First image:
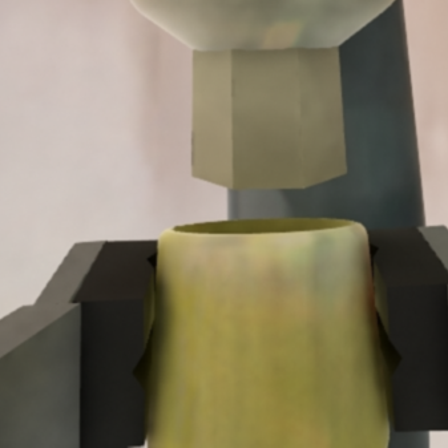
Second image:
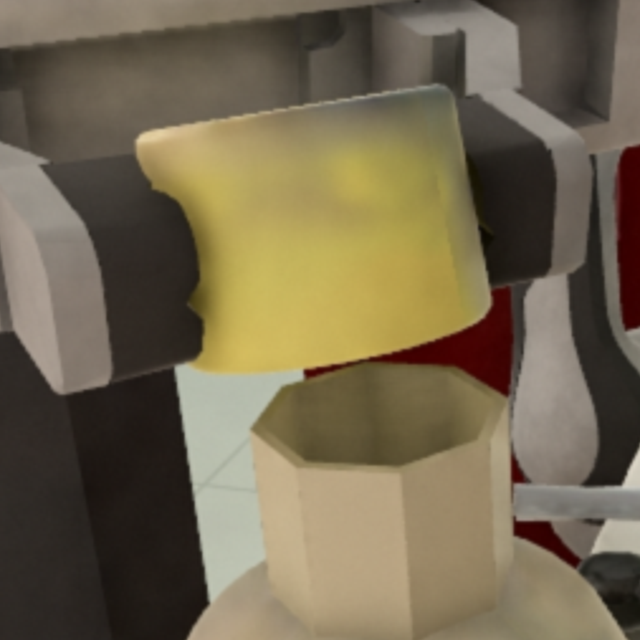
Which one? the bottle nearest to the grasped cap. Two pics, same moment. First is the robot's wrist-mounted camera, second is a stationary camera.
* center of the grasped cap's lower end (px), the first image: (262, 224)
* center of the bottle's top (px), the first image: (269, 166)
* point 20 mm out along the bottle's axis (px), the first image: (273, 294)
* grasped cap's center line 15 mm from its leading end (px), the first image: (266, 343)
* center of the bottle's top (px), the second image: (382, 413)
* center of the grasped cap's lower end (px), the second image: (341, 337)
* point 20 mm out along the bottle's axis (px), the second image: (368, 240)
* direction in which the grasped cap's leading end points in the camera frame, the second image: [0.15, 0.96, 0.25]
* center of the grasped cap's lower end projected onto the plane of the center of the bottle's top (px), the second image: (347, 399)
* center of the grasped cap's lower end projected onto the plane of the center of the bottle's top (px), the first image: (261, 175)
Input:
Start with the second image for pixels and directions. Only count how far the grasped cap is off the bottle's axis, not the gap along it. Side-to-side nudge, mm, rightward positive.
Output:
3.7 mm
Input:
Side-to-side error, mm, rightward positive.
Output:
-3.7 mm
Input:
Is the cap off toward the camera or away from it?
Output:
away
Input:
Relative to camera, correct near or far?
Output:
Near
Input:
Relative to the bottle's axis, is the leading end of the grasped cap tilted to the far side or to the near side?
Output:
near side
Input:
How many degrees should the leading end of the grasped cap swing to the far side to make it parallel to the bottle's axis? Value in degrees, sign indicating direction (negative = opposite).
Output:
13.8
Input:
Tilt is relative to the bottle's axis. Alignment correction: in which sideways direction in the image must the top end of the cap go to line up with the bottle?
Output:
Right
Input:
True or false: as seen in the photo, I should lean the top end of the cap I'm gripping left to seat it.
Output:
False
